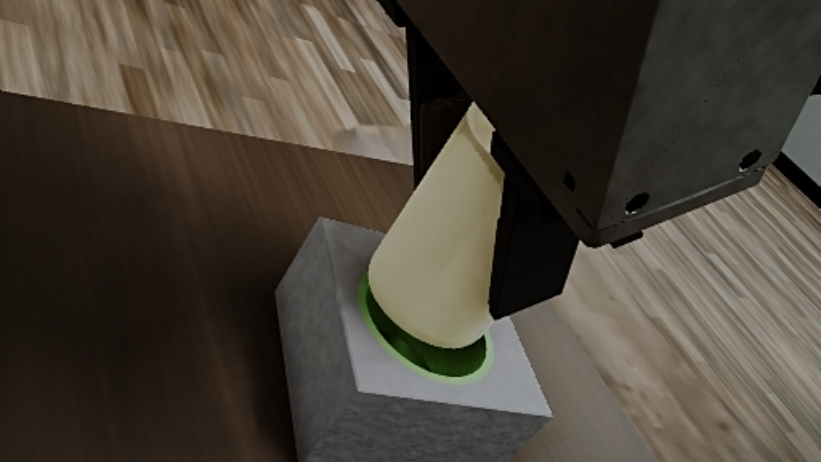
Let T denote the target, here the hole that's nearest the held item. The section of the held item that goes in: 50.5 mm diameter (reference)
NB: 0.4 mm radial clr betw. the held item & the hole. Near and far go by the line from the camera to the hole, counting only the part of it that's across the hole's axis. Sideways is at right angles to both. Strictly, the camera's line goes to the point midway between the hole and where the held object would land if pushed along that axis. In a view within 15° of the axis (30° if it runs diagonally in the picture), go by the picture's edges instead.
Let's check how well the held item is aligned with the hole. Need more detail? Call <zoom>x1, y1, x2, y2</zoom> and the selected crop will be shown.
<zoom>310, 192, 580, 462</zoom>
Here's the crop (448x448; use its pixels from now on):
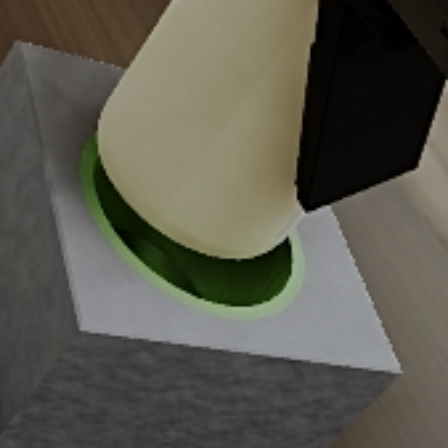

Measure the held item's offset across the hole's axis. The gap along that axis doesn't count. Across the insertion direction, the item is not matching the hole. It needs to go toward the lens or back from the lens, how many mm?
Toward the lens, 7.4 mm.

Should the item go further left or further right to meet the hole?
right

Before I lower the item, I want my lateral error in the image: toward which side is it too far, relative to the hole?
The left.

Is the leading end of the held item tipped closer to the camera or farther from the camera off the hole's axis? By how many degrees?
Farther, 0.5°

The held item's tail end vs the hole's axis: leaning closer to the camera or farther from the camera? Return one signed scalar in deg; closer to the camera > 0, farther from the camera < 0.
0.5

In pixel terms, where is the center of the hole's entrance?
(195, 211)

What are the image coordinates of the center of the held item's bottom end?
(191, 175)

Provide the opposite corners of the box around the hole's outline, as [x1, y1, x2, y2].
[94, 126, 292, 306]

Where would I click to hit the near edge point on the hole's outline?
(151, 270)

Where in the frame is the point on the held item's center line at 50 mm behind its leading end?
(309, 15)

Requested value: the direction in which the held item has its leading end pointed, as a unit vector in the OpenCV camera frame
[-0.48, 0.71, 0.52]

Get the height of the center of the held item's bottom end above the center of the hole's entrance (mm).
1.8 mm

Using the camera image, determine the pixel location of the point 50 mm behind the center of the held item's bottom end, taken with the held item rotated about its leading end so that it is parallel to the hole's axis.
(312, 16)

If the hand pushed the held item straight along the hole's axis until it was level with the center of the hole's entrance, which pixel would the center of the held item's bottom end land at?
(187, 180)
